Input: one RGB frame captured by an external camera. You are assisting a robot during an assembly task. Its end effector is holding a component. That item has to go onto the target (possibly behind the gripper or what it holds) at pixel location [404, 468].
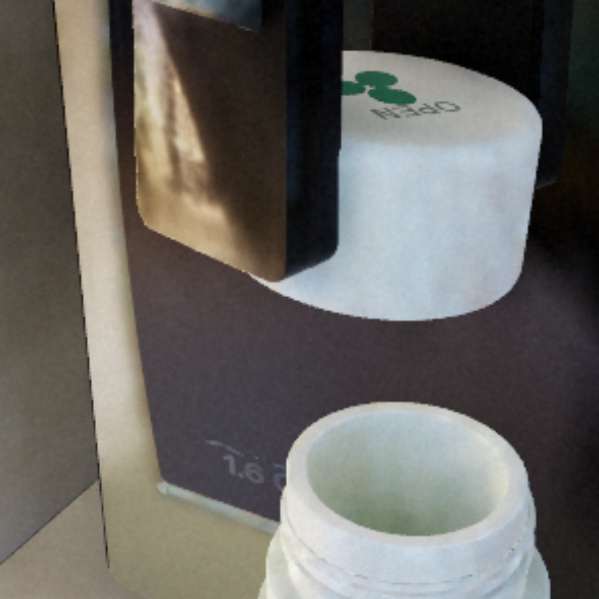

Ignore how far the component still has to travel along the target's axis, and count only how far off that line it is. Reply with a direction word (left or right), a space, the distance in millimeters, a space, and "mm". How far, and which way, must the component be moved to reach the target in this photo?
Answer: right 3.7 mm
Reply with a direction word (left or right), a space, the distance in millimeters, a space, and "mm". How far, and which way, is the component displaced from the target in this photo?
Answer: left 3.7 mm
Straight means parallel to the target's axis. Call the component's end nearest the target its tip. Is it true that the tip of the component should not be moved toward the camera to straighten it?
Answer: Yes
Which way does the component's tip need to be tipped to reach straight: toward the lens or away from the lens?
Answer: Away from the lens, by 2°.
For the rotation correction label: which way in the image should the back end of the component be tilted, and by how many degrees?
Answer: Left, 6°
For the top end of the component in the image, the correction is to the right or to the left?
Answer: left
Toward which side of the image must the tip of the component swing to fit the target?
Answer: Right
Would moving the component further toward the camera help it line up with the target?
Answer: Yes
